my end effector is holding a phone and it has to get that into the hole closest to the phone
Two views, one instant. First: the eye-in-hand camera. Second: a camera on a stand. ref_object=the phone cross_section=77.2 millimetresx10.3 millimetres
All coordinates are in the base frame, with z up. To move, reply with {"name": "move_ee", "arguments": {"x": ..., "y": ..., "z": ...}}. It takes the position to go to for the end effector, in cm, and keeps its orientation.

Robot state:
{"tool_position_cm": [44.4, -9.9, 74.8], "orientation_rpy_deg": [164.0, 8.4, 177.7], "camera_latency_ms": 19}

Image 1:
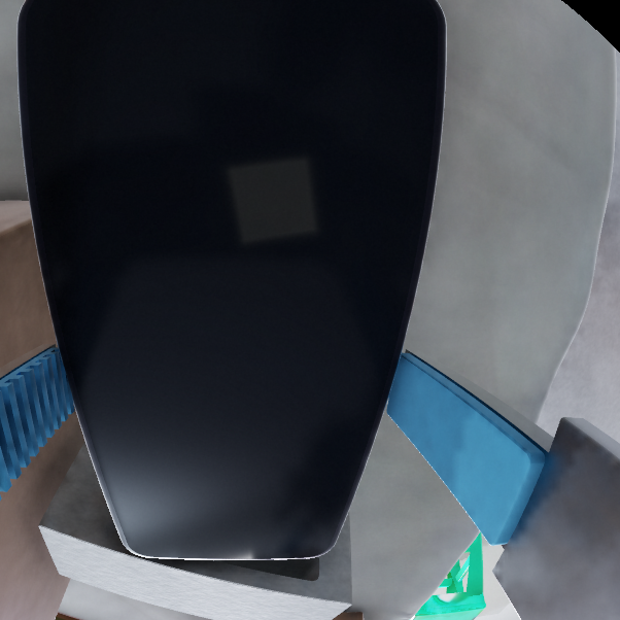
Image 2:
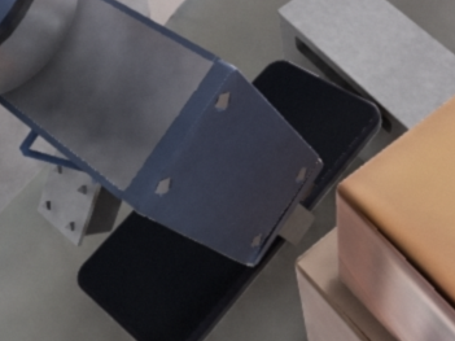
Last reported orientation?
[164.0, 8.4, 177.7]
